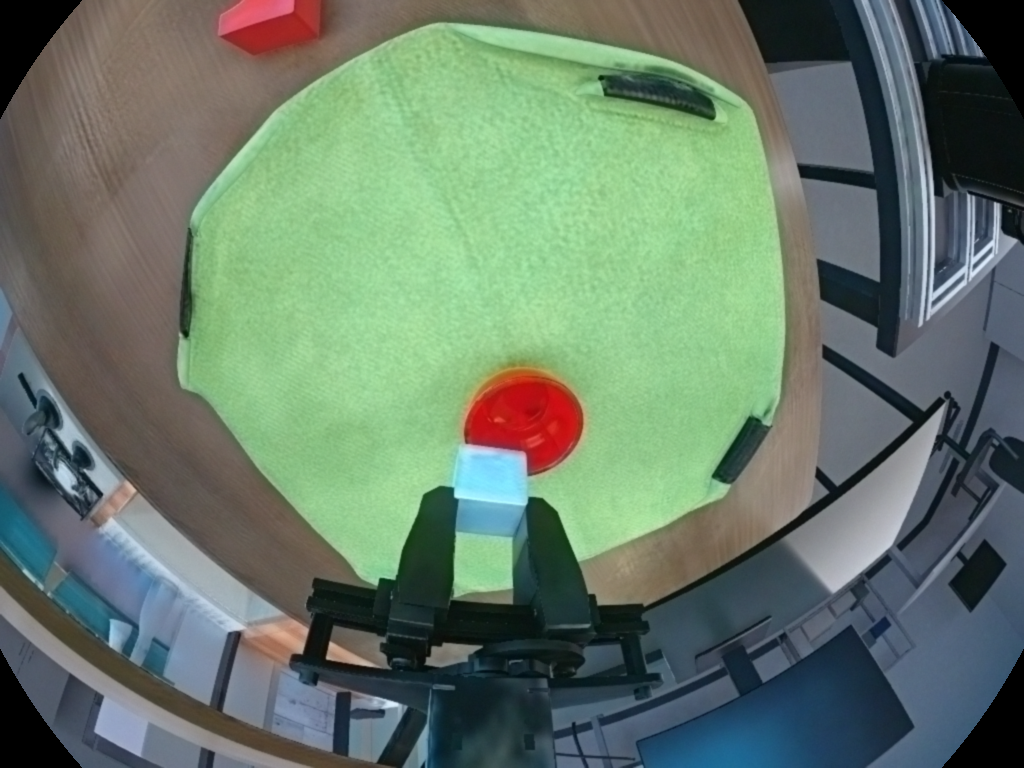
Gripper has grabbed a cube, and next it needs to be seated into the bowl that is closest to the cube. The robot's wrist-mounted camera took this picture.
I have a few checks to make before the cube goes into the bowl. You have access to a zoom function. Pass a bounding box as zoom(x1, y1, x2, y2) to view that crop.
zoom(280, 290, 580, 590)
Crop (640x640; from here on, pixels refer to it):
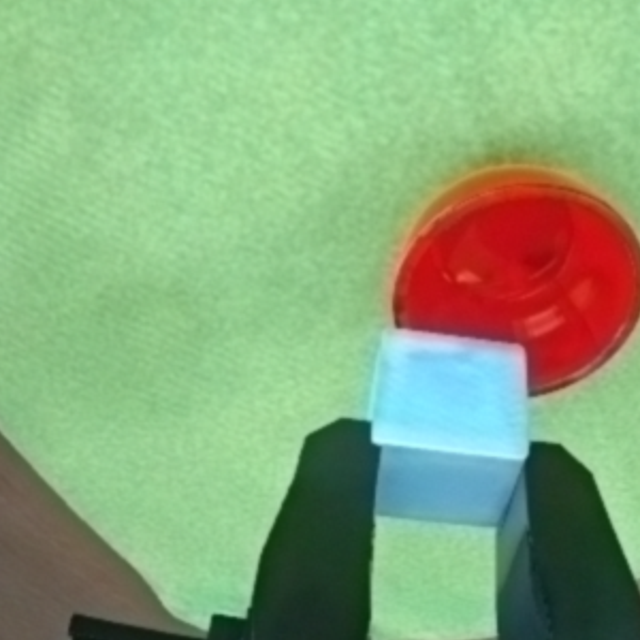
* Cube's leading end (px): (443, 376)
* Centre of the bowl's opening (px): (523, 302)
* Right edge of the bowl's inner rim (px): (636, 275)
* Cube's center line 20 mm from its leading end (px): (440, 471)
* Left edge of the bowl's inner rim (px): (408, 328)
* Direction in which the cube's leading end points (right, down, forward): [-0.01, -0.64, 0.77]
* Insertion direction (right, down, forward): [-0.15, -0.47, 0.87]
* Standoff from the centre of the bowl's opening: 9 mm
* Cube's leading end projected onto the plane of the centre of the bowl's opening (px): (438, 346)
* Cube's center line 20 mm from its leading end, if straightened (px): (456, 455)
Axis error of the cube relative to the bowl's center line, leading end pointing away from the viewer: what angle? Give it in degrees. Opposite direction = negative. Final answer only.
-10.5
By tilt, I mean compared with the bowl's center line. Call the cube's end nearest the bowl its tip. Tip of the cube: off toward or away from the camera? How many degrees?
Toward, 10.5°
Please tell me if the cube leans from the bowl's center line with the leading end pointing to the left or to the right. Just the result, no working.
Right
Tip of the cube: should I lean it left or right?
Left.
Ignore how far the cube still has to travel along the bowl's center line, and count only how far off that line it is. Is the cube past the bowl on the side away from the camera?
Yes
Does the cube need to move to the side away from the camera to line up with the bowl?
No
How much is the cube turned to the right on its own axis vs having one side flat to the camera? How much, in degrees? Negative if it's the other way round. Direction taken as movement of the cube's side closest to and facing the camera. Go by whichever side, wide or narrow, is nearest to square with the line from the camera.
8.3
